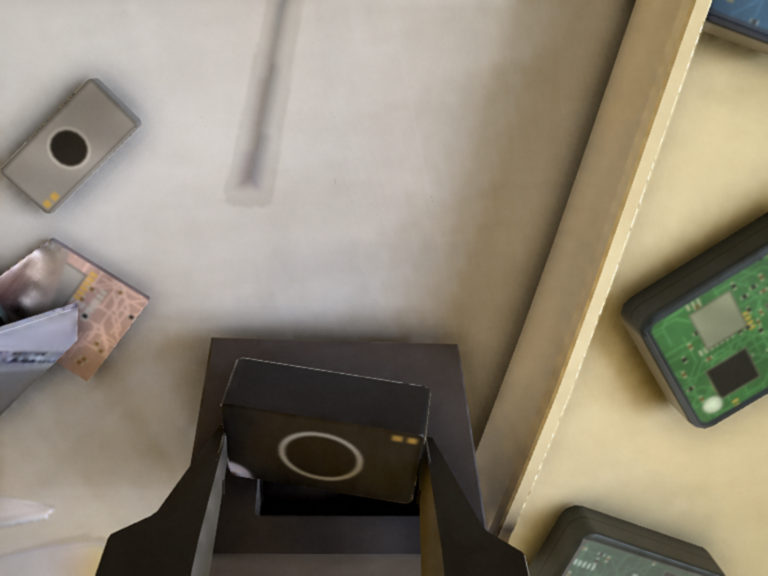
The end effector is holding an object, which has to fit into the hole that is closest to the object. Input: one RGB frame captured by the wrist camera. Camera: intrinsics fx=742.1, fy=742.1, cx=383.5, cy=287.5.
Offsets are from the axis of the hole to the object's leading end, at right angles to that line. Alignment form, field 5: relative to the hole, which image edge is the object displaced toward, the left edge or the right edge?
Left edge
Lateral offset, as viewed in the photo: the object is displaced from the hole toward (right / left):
Left
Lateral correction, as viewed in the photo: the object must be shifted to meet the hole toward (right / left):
Right
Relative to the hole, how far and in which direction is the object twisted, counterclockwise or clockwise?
It's twisted 10° clockwise.
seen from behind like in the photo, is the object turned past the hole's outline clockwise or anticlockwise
clockwise
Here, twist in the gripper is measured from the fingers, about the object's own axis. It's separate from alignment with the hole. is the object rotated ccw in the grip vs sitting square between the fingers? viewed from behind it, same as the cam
no
